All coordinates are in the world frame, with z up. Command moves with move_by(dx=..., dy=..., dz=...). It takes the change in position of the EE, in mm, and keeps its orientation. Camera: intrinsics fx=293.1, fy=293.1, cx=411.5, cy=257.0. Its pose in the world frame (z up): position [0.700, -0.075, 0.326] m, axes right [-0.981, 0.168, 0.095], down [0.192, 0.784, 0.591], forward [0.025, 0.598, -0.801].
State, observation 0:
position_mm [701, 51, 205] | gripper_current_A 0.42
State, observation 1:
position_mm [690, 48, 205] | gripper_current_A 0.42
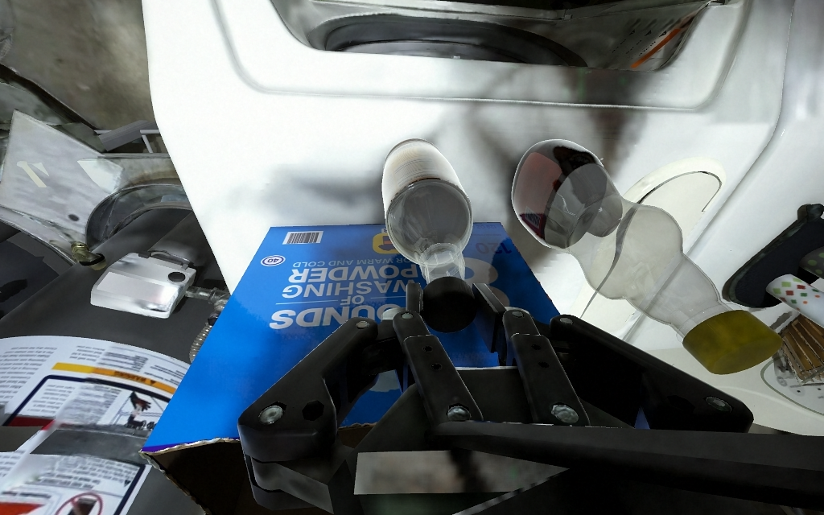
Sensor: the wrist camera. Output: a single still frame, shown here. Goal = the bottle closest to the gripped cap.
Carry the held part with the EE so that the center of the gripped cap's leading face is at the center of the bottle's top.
move_by(dx=-3, dy=-2, dz=-16)

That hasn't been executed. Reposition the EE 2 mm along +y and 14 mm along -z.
move_by(dx=0, dy=2, dz=-14)
